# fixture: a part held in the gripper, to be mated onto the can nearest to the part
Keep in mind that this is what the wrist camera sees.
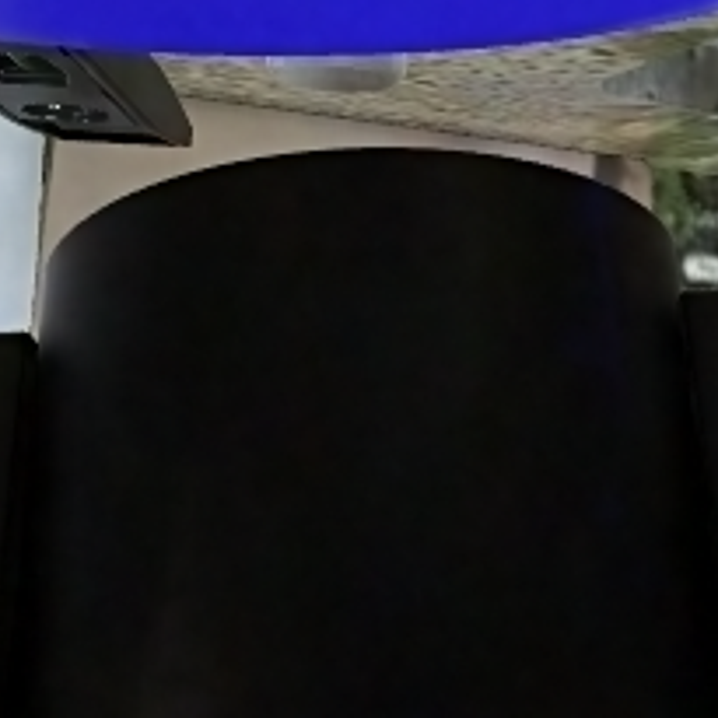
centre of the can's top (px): (335, 80)
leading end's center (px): (365, 285)
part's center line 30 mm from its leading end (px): (374, 674)
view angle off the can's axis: 77 deg
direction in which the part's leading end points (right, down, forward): [-0.06, -0.85, 0.52]
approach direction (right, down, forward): [0.05, -0.96, 0.26]
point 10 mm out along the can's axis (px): (326, 197)
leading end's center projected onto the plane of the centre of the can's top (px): (378, 83)

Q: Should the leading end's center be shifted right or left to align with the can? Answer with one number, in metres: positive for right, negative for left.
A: -0.004

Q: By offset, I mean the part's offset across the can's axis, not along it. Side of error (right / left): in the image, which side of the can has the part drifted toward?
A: Right

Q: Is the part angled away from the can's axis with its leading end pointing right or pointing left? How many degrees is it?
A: left, 5 deg

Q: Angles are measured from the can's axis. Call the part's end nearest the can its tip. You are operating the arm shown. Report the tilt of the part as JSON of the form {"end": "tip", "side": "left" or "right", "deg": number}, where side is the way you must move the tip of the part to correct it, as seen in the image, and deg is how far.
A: {"end": "tip", "side": "right", "deg": 5}

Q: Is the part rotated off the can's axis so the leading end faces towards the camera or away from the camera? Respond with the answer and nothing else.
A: away
